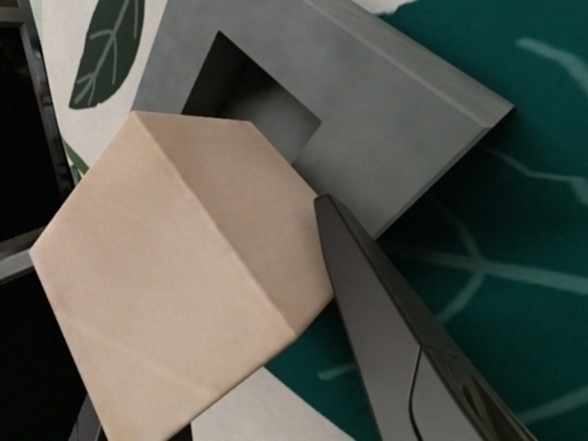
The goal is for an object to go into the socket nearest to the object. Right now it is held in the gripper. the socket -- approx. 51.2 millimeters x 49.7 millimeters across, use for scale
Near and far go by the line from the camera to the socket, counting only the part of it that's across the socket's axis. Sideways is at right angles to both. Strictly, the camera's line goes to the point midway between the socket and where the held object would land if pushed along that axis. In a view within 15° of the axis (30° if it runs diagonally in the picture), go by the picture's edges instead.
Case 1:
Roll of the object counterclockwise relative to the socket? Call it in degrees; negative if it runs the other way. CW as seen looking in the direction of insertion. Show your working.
Across its leading end, its midline runs from (204, 171) to (307, 307)
Matched to the socket, that would run from (202, 174) to (310, 304)
So it's rolled about 3° clockwise
=> -3
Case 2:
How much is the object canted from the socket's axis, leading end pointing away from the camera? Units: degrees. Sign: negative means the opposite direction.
15
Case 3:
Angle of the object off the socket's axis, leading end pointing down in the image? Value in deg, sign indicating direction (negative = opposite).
6
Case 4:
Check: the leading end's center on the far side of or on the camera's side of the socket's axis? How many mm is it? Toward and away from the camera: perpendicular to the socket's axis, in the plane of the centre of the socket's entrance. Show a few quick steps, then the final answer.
Leading end at (251, 232), socket at (234, 125)
Gap along the axis ≈ 15.4 mm
Pushed straight in, it lands at (280, 215)
Its miss has a component of 8.4 px towards the camera
Scale that way ≈ 2.1 px/mm
Offset = 8.4 / 2.1 = 4.0 mm
=> Camera's side, 4.0 mm
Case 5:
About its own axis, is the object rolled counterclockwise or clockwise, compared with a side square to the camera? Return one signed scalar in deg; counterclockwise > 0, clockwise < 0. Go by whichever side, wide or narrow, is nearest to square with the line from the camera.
18
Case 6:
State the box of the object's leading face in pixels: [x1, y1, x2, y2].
[165, 119, 371, 353]
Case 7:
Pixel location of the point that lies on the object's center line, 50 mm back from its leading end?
(129, 287)
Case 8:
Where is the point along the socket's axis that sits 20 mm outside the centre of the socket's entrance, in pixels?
(192, 136)
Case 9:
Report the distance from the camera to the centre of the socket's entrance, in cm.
13.5 cm
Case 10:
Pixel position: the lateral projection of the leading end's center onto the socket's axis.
(203, 134)
